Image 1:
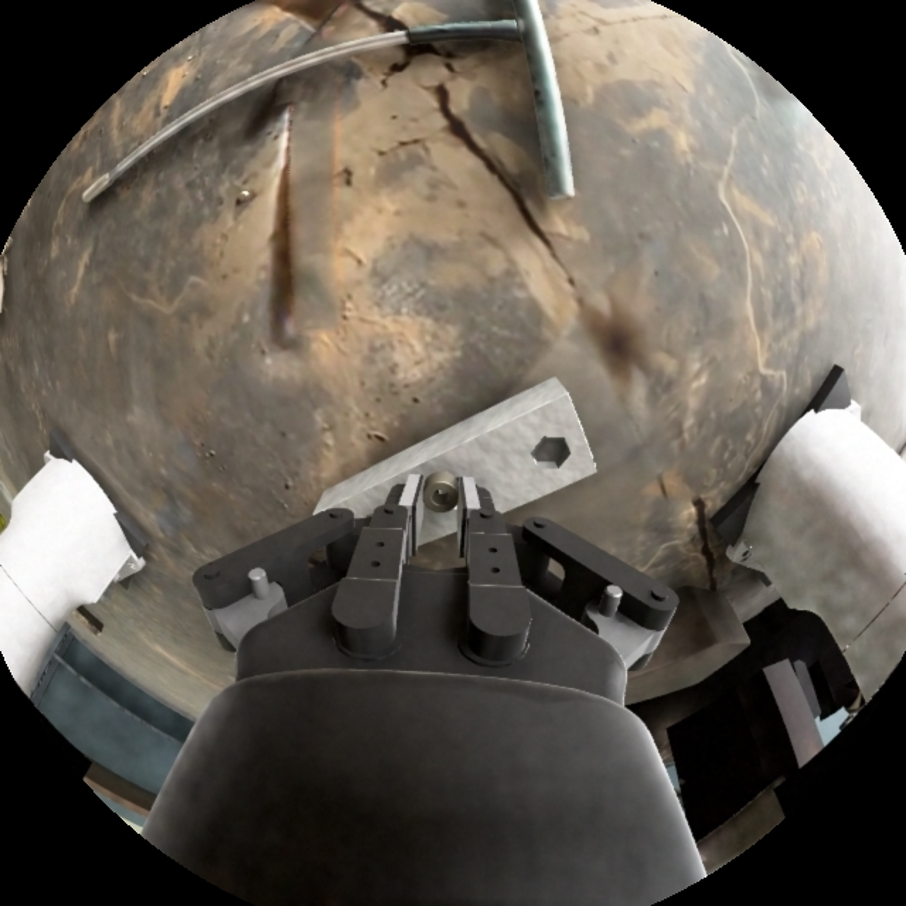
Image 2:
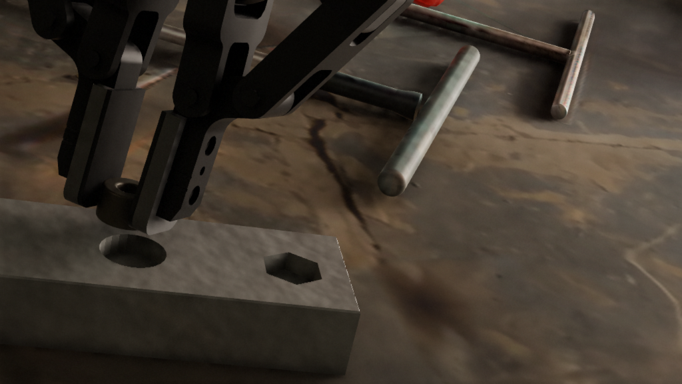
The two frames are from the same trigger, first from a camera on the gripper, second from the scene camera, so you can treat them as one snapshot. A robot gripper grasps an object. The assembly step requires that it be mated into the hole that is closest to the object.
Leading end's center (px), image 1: (441, 486)
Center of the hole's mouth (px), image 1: (459, 494)
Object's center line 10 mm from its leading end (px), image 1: (440, 497)
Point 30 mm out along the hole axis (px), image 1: (458, 535)
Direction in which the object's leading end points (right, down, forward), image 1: [0.00, -0.41, 0.91]
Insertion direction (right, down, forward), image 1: [0.02, -0.51, 0.86]
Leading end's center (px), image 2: (122, 219)
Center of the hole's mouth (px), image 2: (133, 250)
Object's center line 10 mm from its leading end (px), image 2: (129, 189)
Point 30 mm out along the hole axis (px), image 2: (147, 162)
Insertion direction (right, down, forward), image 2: [-0.21, 0.89, 0.42]
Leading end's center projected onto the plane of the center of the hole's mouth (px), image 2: (120, 231)
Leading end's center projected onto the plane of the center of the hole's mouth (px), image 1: (441, 480)
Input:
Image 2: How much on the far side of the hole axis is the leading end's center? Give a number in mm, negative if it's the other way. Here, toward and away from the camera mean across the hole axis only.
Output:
+10.8
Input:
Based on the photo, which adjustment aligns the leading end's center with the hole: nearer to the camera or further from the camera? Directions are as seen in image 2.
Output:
Nearer
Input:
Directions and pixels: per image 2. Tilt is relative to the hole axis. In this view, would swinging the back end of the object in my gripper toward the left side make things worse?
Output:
No
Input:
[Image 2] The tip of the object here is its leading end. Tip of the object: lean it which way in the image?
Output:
Right
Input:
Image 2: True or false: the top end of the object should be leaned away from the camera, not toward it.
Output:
False
